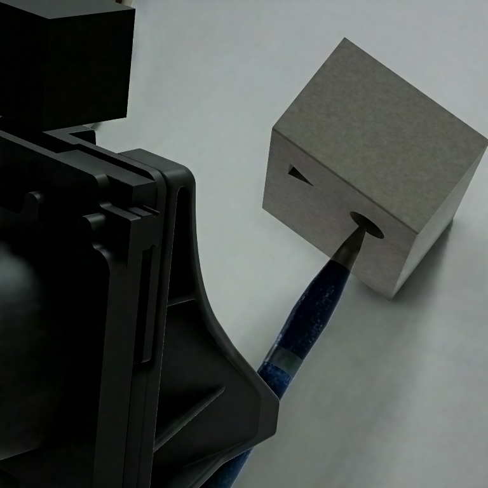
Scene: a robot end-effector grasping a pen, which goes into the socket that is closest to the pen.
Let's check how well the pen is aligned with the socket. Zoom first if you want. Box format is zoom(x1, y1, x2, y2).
zoom(290, 190, 420, 320)
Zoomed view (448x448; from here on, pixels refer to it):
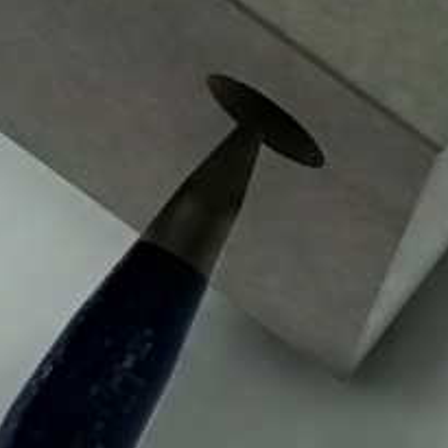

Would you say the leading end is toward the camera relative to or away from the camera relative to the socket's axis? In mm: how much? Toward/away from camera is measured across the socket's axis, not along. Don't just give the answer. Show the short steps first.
Leading end at (252, 128), socket at (265, 120)
Gap along the axis ≈ 0.2 mm
Pushed straight in, it lands at (253, 127)
Its miss has a component of 12.4 px away from the camera
Scale that way ≈ 3.06 px/mm
Offset = 12.4 / 3.06 = 4.1 mm
Answer: away, 4.1 mm

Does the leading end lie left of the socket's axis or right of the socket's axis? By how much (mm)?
left, 0.5 mm

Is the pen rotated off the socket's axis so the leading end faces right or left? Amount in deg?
left, 7°

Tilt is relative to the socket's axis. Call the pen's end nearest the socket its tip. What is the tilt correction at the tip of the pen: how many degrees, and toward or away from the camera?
2° away from the camera

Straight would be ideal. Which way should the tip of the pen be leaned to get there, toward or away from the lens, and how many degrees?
Away from the lens, 2°

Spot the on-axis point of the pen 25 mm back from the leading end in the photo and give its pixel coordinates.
(110, 366)

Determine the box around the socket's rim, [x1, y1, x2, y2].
[206, 73, 324, 167]

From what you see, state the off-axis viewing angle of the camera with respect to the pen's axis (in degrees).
77°

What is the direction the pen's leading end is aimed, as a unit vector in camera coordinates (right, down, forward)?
[0.51, -0.84, 0.19]
